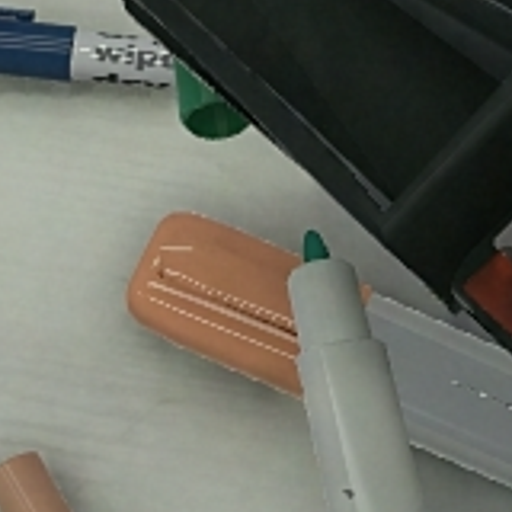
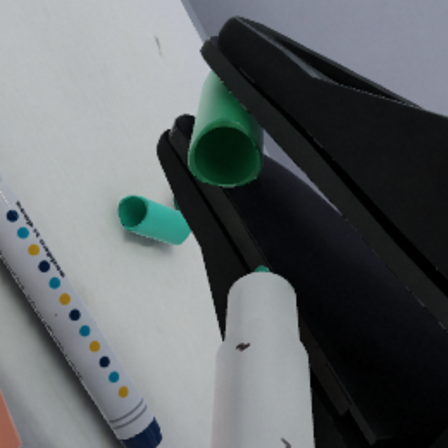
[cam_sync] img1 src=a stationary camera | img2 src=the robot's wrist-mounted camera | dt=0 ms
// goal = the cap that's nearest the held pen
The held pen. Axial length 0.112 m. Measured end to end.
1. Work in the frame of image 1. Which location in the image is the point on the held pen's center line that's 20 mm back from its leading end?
(341, 365)

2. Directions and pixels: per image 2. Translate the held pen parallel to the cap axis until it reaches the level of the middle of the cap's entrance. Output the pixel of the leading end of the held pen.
(262, 205)

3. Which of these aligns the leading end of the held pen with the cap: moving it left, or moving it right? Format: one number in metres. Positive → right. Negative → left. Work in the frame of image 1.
-0.0106

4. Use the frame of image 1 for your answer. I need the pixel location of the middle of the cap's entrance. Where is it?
(219, 120)

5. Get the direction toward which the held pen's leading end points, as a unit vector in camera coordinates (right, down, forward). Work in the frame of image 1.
[-0.14, -0.92, 0.37]

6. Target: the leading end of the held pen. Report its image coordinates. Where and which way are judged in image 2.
(261, 268)

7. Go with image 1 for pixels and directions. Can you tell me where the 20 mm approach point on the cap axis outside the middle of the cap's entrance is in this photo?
(234, 242)

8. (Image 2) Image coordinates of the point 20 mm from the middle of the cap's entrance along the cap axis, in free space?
(219, 216)

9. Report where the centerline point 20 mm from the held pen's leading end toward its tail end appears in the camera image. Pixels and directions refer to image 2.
(262, 364)

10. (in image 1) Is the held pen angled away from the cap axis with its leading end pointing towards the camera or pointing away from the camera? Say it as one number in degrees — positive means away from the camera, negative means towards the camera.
-2

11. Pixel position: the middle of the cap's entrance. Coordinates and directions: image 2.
(225, 156)

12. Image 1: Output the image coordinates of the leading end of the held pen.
(310, 229)

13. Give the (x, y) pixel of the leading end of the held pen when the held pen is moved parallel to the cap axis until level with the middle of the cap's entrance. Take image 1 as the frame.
(292, 110)

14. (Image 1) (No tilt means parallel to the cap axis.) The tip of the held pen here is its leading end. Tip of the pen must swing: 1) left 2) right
2

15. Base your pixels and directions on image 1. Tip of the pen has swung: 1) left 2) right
1

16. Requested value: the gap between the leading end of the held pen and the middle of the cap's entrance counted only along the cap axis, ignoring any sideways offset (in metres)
0.0194
